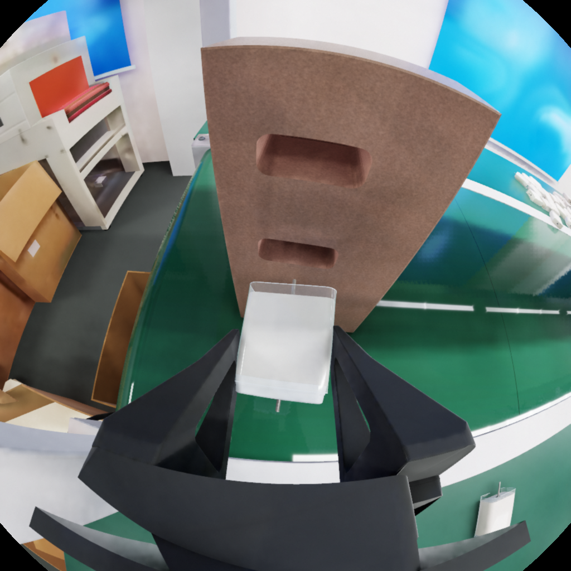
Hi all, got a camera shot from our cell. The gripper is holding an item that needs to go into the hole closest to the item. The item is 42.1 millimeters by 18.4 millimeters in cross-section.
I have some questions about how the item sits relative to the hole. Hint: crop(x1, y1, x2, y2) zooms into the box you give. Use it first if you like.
crop(150, 220, 420, 490)
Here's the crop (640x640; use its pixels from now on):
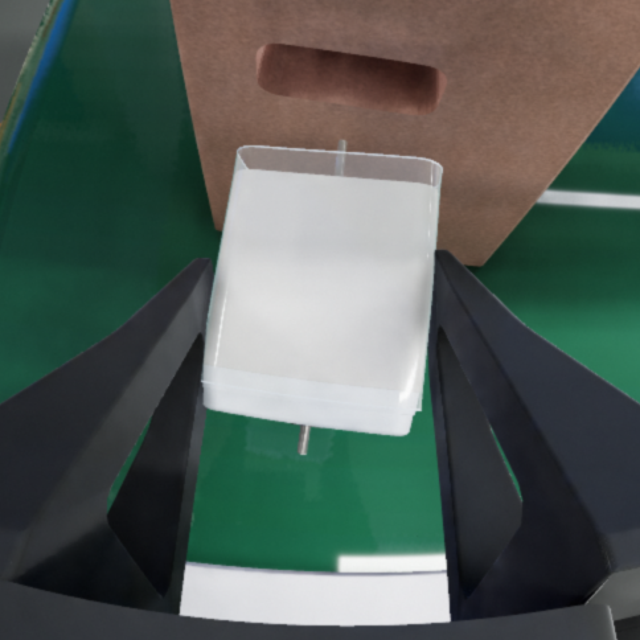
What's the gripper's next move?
Tilt the item's back end 9 deg to the near side, pivoting on its leading end. Roll it 10 deg clockwise, as seen from its back end. Then guide it straight in.
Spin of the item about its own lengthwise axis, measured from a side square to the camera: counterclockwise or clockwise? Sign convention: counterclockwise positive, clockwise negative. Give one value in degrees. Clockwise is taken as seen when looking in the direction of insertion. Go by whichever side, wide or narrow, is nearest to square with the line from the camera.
8
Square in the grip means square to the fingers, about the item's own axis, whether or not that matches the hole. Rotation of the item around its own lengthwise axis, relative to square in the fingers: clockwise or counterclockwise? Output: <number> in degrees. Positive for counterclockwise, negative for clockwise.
7
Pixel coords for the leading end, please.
(343, 140)
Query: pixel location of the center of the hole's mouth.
(349, 81)
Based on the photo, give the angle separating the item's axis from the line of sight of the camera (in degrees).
67
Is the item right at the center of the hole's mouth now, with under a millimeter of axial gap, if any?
No
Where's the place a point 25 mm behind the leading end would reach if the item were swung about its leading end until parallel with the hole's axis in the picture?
(328, 250)
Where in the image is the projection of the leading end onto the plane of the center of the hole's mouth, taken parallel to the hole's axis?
(350, 81)
